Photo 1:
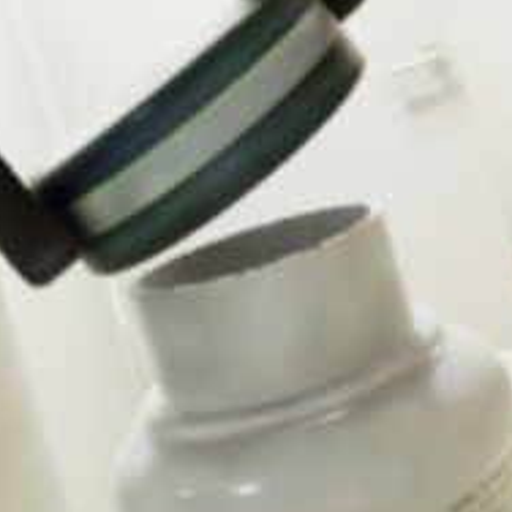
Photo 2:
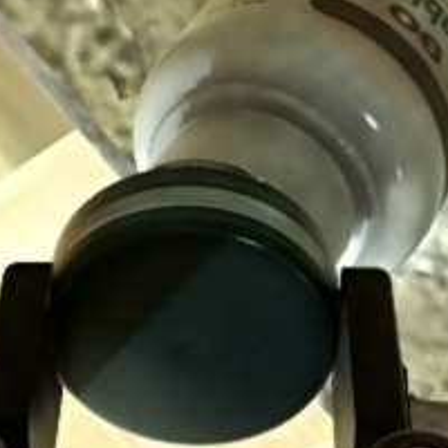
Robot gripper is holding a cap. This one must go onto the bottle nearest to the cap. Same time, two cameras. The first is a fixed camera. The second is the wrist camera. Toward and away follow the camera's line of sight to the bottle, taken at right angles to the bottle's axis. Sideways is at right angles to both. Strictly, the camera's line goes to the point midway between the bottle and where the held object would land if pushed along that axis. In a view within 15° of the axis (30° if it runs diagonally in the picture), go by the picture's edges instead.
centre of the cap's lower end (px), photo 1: [228, 165]
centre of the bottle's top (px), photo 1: [253, 245]
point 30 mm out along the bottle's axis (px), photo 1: [173, 3]
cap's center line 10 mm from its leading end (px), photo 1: [175, 98]
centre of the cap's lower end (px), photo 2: [194, 283]
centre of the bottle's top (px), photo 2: [219, 251]
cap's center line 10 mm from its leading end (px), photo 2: [190, 329]
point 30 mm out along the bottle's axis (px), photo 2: [130, 379]
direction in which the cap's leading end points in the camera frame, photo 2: [0.07, -0.65, 0.75]
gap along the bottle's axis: 10.1 mm
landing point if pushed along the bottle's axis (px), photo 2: [222, 243]
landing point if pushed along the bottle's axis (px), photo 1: [254, 247]
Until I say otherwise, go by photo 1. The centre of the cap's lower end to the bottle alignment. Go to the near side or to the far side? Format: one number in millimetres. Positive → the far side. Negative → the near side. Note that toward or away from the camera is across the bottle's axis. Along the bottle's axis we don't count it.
1.8
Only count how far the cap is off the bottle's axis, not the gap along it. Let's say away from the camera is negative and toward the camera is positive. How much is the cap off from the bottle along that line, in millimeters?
+1.8 mm
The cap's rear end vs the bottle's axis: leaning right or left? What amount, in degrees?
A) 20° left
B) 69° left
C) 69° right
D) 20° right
A
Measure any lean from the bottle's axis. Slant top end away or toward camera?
away
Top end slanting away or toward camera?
toward
